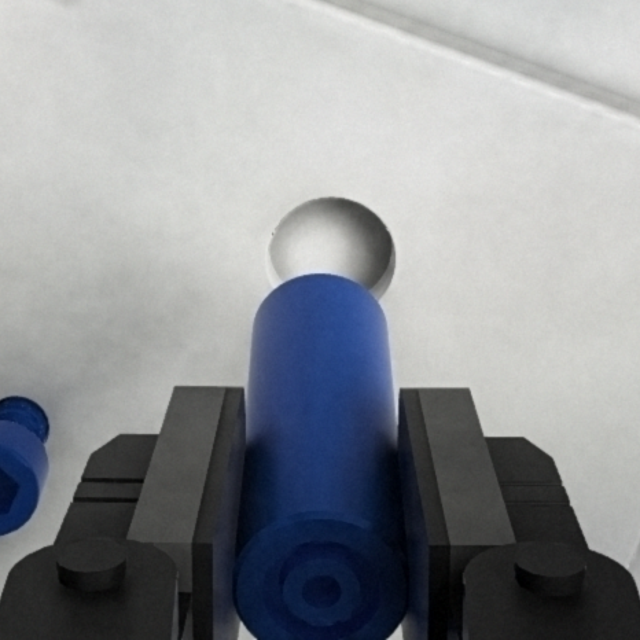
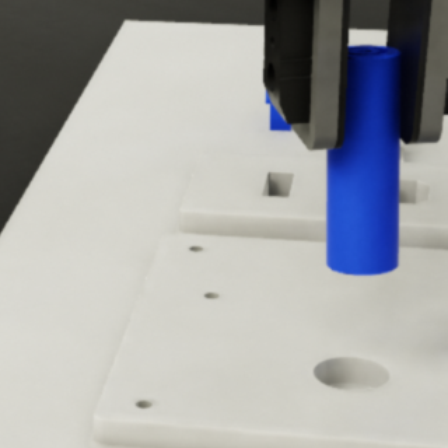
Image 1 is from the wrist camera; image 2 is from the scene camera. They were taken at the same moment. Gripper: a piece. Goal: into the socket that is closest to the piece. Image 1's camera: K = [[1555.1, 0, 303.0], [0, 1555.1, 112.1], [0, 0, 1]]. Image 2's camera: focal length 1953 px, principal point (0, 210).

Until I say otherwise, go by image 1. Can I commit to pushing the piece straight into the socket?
No. Tilt the piece's rear end 8° closer to the camera, pivoting on its leading end. Shift the piece 1.6 mm right and 0.9 mm closer to the camera. Then guide it straight in.
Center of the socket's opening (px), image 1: (330, 259)
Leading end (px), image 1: (320, 333)
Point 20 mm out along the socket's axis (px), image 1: (332, 308)
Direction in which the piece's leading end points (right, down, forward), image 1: [0.01, -0.33, 0.94]
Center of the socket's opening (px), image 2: (351, 372)
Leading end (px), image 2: (362, 266)
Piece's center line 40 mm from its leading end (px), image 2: (363, 92)
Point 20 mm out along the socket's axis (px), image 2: (355, 293)
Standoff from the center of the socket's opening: 26.3 mm
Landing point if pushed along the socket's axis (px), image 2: (357, 370)
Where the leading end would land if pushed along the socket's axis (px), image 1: (319, 266)
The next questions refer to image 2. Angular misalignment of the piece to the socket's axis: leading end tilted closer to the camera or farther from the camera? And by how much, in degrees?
Closer, 7°
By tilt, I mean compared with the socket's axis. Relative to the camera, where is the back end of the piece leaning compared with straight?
Away from the camera
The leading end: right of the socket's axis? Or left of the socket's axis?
Right
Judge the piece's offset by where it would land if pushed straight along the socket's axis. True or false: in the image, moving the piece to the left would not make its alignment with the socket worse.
True
